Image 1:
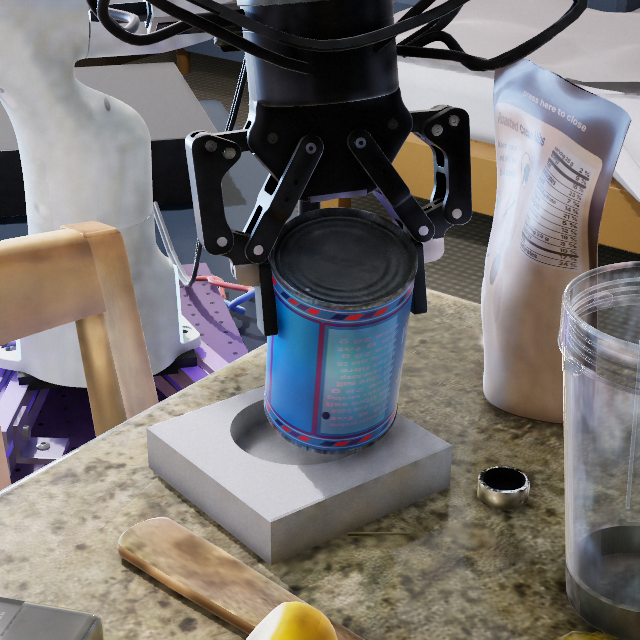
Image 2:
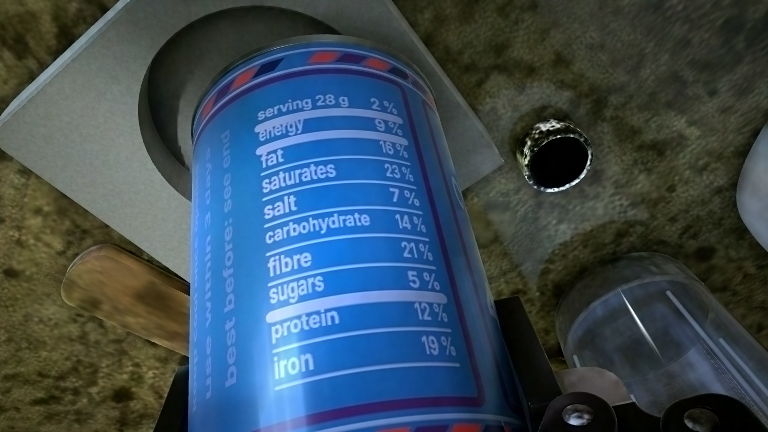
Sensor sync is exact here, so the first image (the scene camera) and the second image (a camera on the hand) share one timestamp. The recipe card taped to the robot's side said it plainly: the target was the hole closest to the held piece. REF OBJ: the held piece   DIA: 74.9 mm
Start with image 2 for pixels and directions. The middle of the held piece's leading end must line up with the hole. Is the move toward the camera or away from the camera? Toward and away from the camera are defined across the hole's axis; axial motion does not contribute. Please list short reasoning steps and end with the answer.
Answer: Image 2: leading end at [318, 132], hole at [267, 128]
Image 1: leading end at [330, 403], hole at [301, 427]
Let g be the gap along the axis, d the offset away from image 2's camera, and s the offset to the right in image 2
s ≈ 16.1 mm
In image 2 it looks 0.0 mm out along the axis: 0.47 g + 0.88 d - 0.07 s = 0.0
In image 1 it looks 13.4 mm out along the axis: 0.87 g - 0.5 d - 0.04 s = 13.4
Solving: g = 12.9 mm, d = -5.6 mm
Answer: away
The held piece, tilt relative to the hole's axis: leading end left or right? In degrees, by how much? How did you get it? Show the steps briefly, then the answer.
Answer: Leading end at [318, 132]
50 mm back along its center line: [337, 272]
If it were straight, that would be at [325, 231]
The difference has a component of 14.5 px right
At about 3.96 px/mm, that's 14.5 / 3.96 = 3.7 mm
Its rear end leans asin(3.7 / 50) = 4° that way, so its leading end points left
Answer: 4° left
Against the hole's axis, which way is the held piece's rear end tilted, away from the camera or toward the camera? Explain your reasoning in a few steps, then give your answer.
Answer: If it were straight, the held piece would be seen about 29° from end-on
It's seen about 47° from end-on
Its rear end leans 47 - 29 = 18° away from the camera, so its leading end points toward the camera
Answer: away
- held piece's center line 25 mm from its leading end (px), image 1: [333, 372]
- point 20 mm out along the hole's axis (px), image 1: [301, 396]
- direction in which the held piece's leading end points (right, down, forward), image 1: [-0.05, 0.71, 0.70]
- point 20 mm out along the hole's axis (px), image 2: [265, 159]
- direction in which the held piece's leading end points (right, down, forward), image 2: [-0.16, -0.81, 0.56]
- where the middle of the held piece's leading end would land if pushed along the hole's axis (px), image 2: [316, 113]
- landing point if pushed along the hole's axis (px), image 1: [330, 423]
